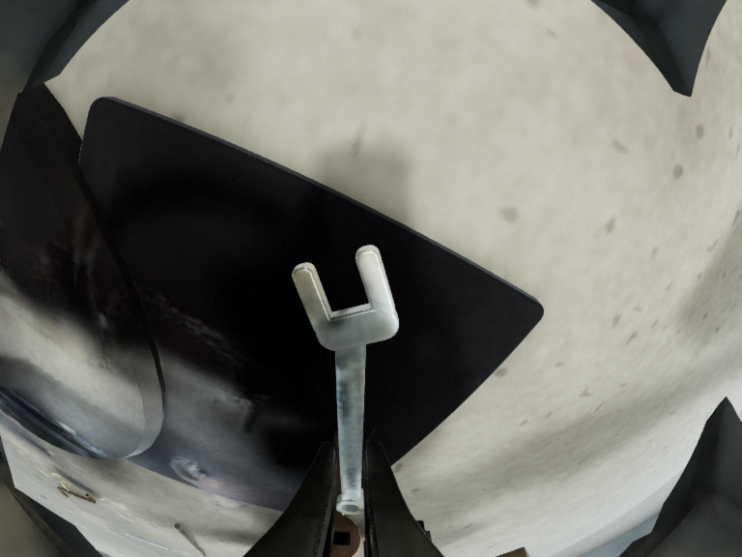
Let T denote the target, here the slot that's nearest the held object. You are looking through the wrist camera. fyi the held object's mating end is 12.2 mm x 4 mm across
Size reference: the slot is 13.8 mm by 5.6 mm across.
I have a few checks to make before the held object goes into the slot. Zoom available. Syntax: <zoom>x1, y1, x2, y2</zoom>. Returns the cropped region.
<zoom>290, 437, 410, 557</zoom>
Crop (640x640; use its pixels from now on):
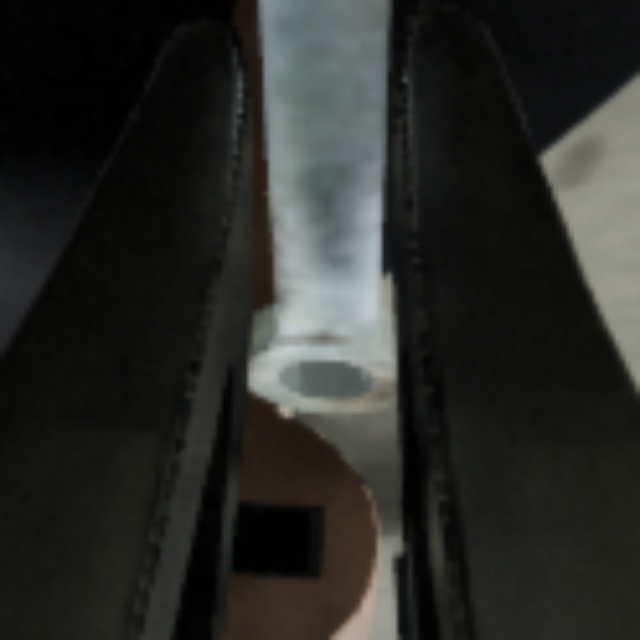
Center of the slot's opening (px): (219, 536)
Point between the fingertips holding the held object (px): (326, 75)
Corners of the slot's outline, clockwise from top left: (135, 498), (309, 511), (306, 573), (128, 560)
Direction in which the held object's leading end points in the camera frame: [-0.03, 0.91, 0.40]
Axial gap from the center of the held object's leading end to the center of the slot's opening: 11.3 mm
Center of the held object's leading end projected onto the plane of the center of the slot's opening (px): (329, 435)

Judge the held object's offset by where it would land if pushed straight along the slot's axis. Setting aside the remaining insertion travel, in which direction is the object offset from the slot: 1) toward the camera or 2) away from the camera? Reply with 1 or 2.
2

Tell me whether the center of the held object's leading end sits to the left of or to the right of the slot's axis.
Right

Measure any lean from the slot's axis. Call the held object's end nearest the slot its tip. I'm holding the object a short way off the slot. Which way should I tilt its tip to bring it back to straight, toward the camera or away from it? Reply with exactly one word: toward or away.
away

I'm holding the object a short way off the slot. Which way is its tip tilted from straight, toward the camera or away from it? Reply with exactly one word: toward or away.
toward
